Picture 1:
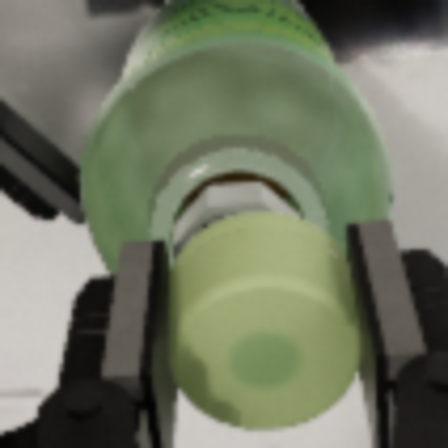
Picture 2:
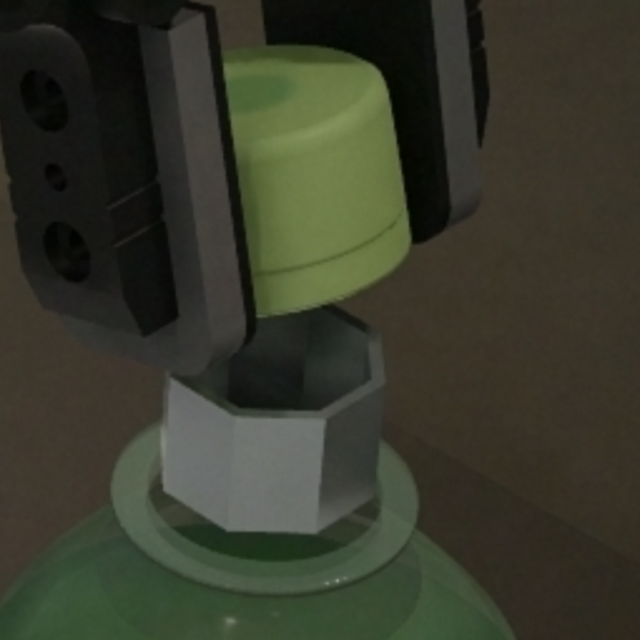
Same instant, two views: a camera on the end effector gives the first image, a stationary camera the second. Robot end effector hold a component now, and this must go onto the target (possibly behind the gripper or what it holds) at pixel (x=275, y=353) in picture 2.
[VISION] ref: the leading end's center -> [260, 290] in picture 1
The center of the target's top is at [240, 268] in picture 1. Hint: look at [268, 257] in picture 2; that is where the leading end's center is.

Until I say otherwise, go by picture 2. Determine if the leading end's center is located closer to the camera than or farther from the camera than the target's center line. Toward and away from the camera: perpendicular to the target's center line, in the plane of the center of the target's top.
closer

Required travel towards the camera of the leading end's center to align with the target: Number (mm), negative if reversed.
-2.6

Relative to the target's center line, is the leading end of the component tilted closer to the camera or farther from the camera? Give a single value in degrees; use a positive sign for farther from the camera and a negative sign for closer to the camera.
-11

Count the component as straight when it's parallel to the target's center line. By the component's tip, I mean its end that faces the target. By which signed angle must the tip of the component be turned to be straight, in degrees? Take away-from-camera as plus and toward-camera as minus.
+11°

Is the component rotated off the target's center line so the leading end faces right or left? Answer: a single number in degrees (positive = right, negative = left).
12

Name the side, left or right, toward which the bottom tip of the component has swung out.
right
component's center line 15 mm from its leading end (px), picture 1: [264, 348]
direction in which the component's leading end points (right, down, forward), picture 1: [0.01, -0.53, 0.85]
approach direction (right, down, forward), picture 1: [0.02, -0.28, 0.96]
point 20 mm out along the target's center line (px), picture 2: [288, 194]
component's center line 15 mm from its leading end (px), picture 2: [248, 121]
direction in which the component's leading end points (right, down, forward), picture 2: [0.17, 0.91, 0.38]
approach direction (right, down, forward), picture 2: [-0.01, 0.82, 0.57]
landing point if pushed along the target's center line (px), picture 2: [260, 367]
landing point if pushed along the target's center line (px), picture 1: [257, 263]

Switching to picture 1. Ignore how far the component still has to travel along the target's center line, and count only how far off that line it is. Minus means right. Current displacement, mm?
-3.0 mm

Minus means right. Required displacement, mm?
3.0 mm
